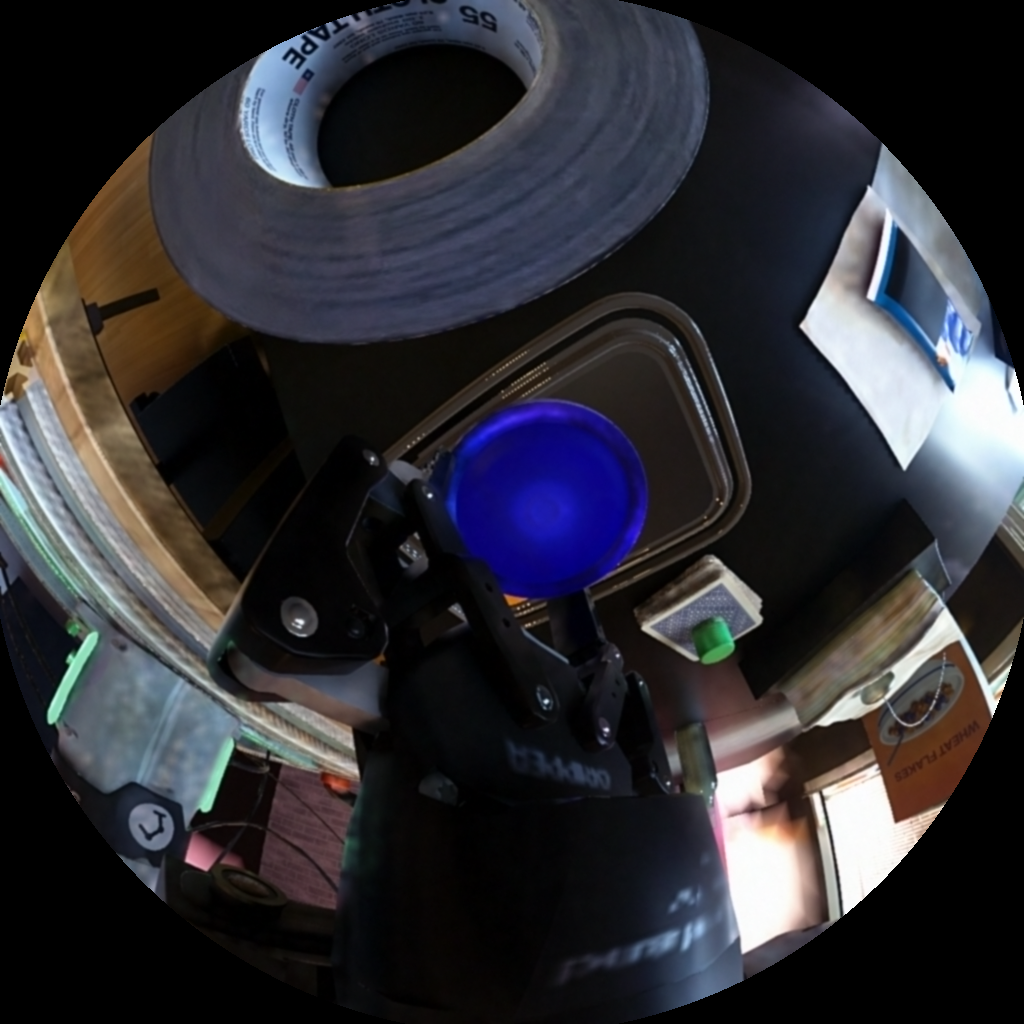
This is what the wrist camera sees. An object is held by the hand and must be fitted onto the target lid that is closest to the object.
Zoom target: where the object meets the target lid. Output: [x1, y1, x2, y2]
[110, 120, 730, 740]
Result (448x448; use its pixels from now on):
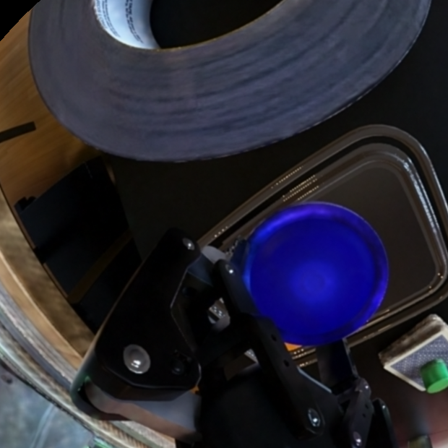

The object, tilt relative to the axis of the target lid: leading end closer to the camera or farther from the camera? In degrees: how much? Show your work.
If it were straight, the object would be seen about 37° from end-on
It's seen about 25° from end-on
Its back end leans 37 - 25 = 12° closer to the camera, so its leading end points farther from the camera
Answer: Farther, 12°

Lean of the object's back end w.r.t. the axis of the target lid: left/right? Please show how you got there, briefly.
Leading end at (312, 278)
10 mm back along its center line: (315, 286)
If it were straight, that would be at (314, 290)
The difference has a component of 1.8 px right
At about 1.84 px/mm, that's 1.8 / 1.84 = 1.0 mm
Its back end leans asin(1.0 / 10) = 6° that way, so its leading end points left
Answer: Right

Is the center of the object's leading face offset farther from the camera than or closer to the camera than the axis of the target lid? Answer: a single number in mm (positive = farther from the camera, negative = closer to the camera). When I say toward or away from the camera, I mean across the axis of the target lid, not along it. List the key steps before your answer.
Leading end at (312, 278), target lid at (322, 282)
Gap along the axis ≈ 11.7 mm
Pushed straight on, it lands at (311, 267)
Its miss has a component of 16.3 px closer to the camera
Scale that way ≈ 1.28 px/mm
Offset = 16.3 / 1.28 = 12.7 mm
Answer: -12.7

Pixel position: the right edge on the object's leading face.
(385, 265)

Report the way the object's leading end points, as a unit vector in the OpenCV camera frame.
[-0.06, -0.42, 0.91]
